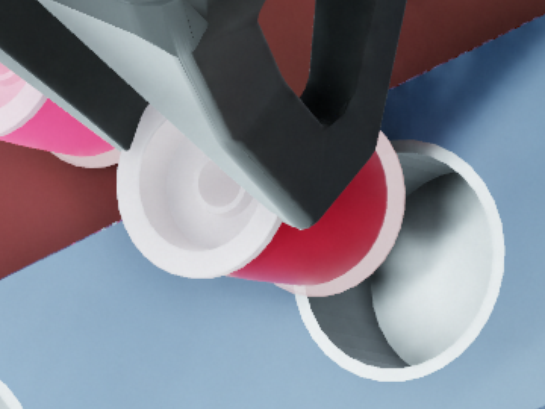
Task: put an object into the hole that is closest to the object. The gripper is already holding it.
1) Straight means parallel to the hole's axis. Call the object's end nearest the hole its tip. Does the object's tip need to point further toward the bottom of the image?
Yes
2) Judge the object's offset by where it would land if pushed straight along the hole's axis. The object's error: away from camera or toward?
Away from the camera.
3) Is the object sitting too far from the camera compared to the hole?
Yes
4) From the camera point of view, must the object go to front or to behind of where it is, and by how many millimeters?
To front, 10.9 mm
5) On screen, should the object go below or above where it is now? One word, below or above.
below
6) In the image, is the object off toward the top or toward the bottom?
Top
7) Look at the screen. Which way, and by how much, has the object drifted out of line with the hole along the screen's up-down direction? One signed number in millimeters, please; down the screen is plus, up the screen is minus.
-4.7 mm
